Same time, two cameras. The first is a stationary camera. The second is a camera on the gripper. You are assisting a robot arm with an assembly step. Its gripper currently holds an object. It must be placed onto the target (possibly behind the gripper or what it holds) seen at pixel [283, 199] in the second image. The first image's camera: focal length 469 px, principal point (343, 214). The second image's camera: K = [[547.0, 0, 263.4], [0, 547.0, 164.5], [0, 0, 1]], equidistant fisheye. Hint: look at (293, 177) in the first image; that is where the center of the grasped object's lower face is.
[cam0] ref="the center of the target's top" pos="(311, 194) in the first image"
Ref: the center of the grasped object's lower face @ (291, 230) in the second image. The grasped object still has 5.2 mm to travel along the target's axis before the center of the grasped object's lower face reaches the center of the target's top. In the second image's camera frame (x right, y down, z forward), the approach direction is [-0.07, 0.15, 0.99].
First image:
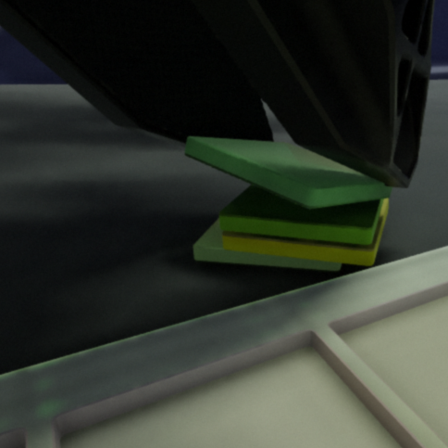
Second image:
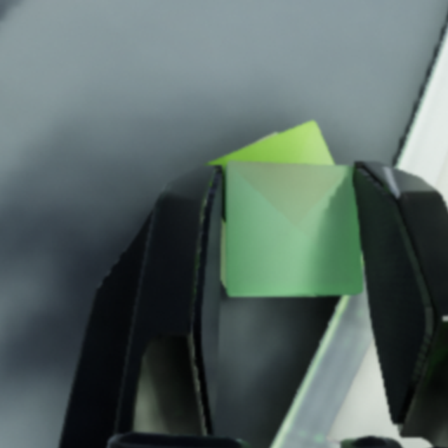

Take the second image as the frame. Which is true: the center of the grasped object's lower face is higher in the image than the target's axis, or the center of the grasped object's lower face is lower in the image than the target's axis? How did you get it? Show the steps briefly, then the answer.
Leading end at (291, 230), target at (283, 199)
Gap along the axis ≈ 5.2 mm
Pushed straight on, it lands at (288, 231)
Its miss has a component of 32.3 px toward the bottom of the picture
Scale that way ≈ 4.75 px/mm
Offset = 32.3 / 4.75 = 6.8 mm
So: Lower
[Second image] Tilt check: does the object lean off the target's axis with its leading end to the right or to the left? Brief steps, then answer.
Leading end at (291, 230)
10 mm back along its center line: (304, 217)
If it were straight, that would be at (298, 228)
The difference has a component of 6.9 px to the right
At about 5.42 px/mm, that's 6.9 / 5.42 = 1.3 mm
Its rear end leans asin(1.3 / 10) = 7° that way, so its leading end points to the left
So: Left
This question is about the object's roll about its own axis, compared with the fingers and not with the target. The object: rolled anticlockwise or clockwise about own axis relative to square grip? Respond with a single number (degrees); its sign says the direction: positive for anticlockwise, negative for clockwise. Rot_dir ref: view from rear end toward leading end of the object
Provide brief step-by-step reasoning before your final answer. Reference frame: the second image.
Across its leading end, its midline runs from (288, 168) to (294, 296)
Square in the fingers, that would run from (290, 168) to (292, 296)
So it's rolled about 2° anticlockwise
So: +2
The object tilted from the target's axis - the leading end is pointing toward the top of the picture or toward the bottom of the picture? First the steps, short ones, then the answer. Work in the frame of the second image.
Leading end at (291, 230)
10 mm back along its center line: (304, 217)
If it were straight, that would be at (298, 228)
The difference has a component of 11.8 px toward the top of the picture
At about 5.46 px/mm, that's 11.8 / 5.46 = 2.2 mm
Its rear end leans asin(2.2 / 10) = 13° that way, so its leading end points toward the bottom of the picture
So: Down
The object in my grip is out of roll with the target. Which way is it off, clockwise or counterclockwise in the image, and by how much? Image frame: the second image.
Clockwise, by 23°.
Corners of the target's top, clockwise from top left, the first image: (216, 213), (266, 170), (387, 179), (372, 228)
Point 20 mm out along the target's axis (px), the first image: (311, 87)
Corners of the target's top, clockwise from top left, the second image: (199, 165), (315, 118), (365, 232), (249, 283)
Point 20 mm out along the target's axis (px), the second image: (295, 188)
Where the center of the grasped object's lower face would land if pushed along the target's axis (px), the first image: (293, 205)
